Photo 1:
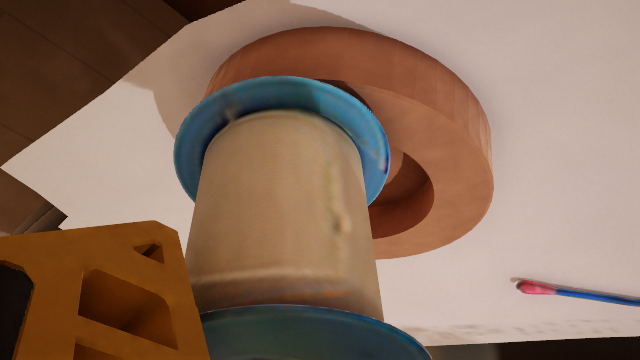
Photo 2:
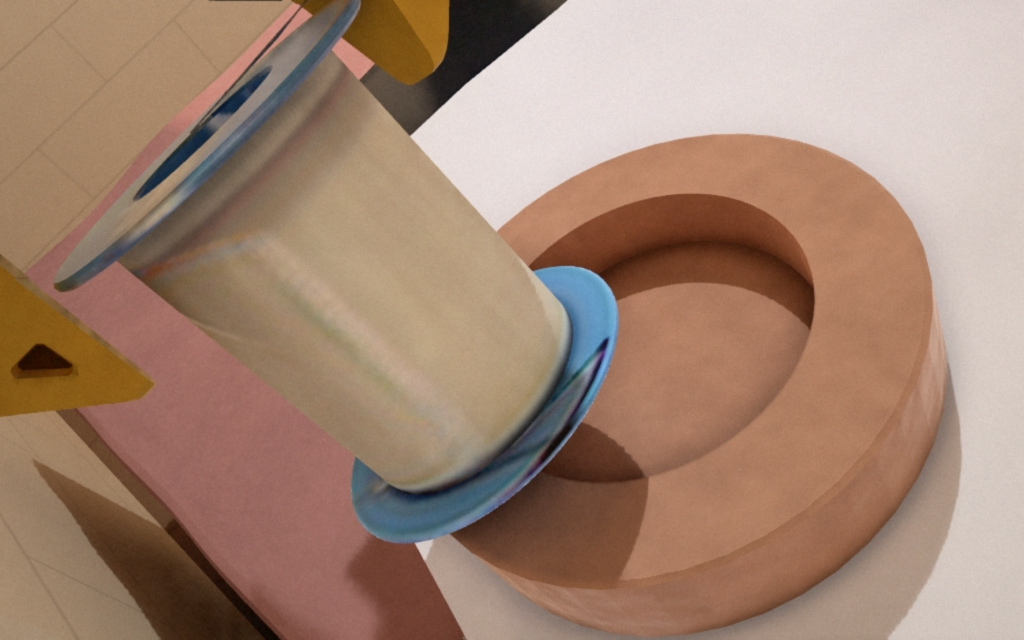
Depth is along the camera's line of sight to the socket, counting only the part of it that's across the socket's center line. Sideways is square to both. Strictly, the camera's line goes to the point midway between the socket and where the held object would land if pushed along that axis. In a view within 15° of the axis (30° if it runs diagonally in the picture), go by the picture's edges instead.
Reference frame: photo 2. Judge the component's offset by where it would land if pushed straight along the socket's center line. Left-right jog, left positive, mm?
-27.6 mm

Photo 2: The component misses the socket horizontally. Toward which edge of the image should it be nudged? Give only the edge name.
right

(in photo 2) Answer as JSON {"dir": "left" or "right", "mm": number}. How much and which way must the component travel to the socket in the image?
{"dir": "right", "mm": 27.6}

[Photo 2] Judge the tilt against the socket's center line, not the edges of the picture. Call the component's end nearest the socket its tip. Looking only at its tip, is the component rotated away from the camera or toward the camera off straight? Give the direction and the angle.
Toward the camera, 14°

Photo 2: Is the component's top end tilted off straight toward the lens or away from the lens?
Away from the lens, 14 degrees.

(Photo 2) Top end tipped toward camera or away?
away

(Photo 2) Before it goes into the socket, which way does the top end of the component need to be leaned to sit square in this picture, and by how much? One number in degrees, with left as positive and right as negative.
-6°

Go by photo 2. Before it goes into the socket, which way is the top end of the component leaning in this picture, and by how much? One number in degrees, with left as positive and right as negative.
6°

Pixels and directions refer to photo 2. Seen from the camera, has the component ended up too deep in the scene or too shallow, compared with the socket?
Too shallow
